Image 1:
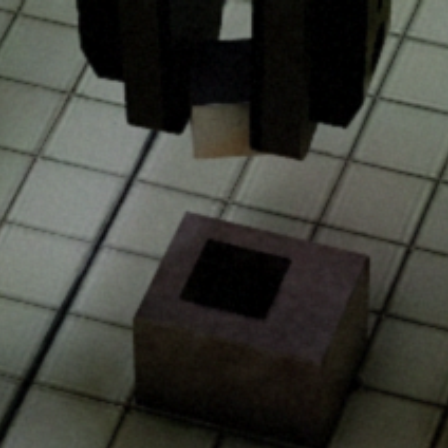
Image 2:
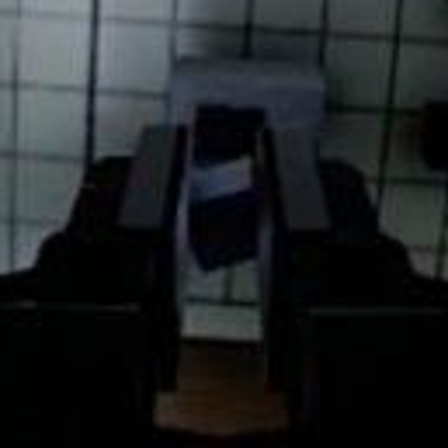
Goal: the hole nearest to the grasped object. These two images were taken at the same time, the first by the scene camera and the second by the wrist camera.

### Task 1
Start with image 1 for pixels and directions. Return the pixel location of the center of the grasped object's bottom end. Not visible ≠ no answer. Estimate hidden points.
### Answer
(233, 125)

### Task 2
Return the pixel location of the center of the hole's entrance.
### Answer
(235, 279)

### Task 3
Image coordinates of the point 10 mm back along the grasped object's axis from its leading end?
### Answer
(232, 74)

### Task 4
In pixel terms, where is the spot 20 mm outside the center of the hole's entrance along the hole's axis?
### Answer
(235, 174)

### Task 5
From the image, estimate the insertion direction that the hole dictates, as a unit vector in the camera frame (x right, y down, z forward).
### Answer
[-0.01, 0.69, 0.73]

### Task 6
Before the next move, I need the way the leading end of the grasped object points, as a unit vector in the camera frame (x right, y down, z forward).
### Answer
[-0.01, 0.62, 0.79]

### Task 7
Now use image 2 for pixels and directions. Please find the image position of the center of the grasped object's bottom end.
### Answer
(226, 198)

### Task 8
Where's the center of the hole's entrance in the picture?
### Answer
(229, 139)

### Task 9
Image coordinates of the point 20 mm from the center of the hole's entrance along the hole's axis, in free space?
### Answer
(227, 177)

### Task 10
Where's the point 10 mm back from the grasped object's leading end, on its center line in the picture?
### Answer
(226, 229)

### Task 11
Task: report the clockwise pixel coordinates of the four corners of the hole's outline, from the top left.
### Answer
(196, 103), (267, 108), (261, 174), (191, 169)

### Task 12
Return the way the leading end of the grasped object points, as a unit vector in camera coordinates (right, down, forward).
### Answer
[0.01, -0.28, 0.96]

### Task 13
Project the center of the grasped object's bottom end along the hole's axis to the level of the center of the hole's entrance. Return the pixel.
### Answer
(228, 140)

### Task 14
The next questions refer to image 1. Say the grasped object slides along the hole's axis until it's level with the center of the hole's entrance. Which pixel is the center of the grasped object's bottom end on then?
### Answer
(234, 280)

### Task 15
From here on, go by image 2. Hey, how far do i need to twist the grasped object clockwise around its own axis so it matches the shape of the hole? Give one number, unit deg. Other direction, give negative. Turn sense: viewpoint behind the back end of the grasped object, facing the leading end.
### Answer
23

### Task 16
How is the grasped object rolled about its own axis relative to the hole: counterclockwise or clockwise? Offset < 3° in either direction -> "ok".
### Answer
counterclockwise

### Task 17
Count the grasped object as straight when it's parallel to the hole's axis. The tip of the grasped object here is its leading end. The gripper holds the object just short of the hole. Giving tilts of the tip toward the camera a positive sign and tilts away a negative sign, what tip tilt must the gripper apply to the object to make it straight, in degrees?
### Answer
-5°

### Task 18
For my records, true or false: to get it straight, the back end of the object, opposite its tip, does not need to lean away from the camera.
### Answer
True

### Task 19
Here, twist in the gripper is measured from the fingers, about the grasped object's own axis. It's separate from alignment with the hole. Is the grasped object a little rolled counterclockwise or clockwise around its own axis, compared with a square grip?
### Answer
counterclockwise
